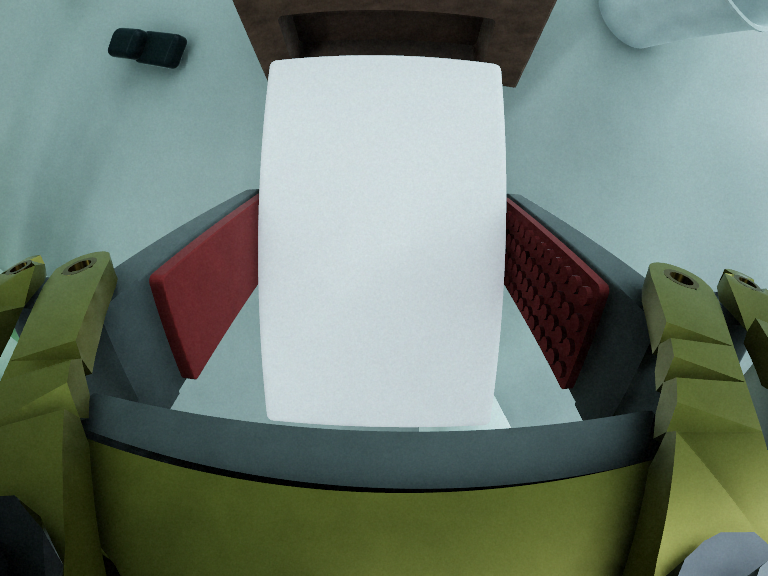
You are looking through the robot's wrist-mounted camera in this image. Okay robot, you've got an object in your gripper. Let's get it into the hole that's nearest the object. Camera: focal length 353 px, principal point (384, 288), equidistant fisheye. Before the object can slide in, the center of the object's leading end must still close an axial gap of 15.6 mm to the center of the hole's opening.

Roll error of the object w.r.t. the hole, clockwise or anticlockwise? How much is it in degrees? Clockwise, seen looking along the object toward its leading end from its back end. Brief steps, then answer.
Across its leading end, its midline runs from (280, 76) to (490, 80)
Matched to the hole, that would run from (280, 77) to (490, 79)
So it's rolled about 1° clockwise
Final answer: clockwise, 1 degree
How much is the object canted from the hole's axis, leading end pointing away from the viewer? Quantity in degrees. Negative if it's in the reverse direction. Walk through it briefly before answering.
If it were straight, the object would be seen about 47° from end-on
It's seen about 62° from end-on
Its back end leans 62 - 47 = 15° away from the viewer, so its leading end points toward the viewer
Final answer: -15
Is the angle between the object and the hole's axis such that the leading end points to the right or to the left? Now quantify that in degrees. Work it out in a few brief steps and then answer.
Leading end at (385, 72)
50 mm back along its center line: (382, 231)
If it were straight, that would be at (379, 221)
The difference has a component of 3.1 px to the right
At about 3.74 px/mm, that's 3.1 / 3.74 = 0.8 mm
Its back end leans asin(0.8 / 50) = 1° that way, so its leading end points to the left
Final answer: left, 1 degree
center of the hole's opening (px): (386, 39)
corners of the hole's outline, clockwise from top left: (276, 16), (497, 19), (479, 71), (293, 68)
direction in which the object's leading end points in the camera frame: [0.02, -0.99, -0.12]
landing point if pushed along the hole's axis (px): (386, 40)
